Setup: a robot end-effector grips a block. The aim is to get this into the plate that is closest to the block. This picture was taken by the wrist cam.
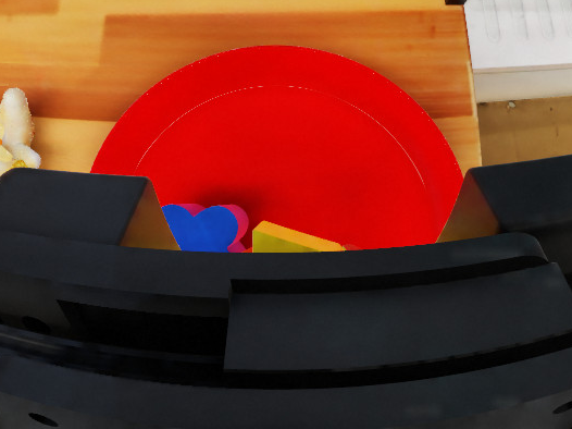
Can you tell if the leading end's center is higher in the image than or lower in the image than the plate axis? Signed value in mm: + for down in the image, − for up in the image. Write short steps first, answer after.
Leading end at (302, 285), plate at (273, 240)
Gap along the axis ≈ 44.3 mm
Pushed straight in, it lands at (299, 267)
Its miss has a component of 26.8 px down in the image
Scale that way ≈ 2.18 px/mm
Offset = 26.8 / 2.18 = 12.3 mm
Answer: 12.3

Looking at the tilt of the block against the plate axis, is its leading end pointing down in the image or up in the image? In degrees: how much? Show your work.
Leading end at (302, 285)
10 mm back along its center line: (302, 290)
If it were straight, that would be at (302, 290)
The difference has a component of 0.5 px down in the image
At about 2.83 px/mm, that's 0.5 / 2.83 = 0.2 mm
Its back end leans asin(0.2 / 10) = 1° that way, so its leading end points up in the image
Answer: Up, 1 degree
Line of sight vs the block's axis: 11 degrees
